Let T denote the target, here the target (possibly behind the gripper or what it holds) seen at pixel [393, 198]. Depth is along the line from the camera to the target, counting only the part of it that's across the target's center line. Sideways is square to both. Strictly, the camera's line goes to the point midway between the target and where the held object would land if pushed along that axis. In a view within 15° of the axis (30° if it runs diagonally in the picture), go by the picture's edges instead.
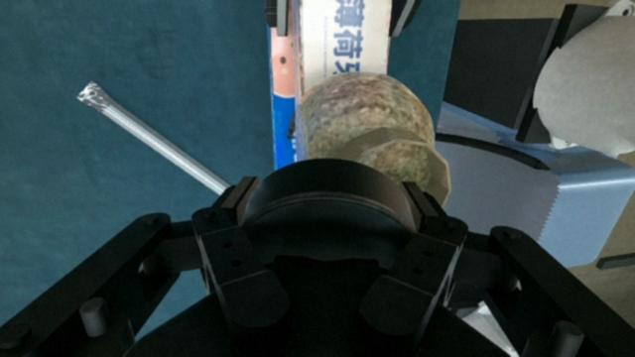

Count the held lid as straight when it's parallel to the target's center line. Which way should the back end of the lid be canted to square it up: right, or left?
It should be canted right.
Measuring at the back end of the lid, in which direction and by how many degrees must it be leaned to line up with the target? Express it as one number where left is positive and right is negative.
-17.3°
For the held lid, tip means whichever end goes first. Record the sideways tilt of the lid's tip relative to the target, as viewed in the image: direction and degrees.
Right, 17.3°
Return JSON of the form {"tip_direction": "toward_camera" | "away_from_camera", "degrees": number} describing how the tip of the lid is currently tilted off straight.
{"tip_direction": "toward_camera", "degrees": 3.9}
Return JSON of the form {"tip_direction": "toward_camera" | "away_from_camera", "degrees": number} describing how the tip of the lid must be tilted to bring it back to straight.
{"tip_direction": "away_from_camera", "degrees": 3.9}
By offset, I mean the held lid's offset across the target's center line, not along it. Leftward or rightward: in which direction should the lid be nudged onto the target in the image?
Rightward
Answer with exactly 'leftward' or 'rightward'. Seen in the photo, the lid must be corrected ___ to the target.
rightward
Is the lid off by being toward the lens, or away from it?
Toward the lens, 17.1 mm.
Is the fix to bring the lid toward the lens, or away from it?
Away from the lens, 17.1 mm.
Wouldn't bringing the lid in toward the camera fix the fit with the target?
No
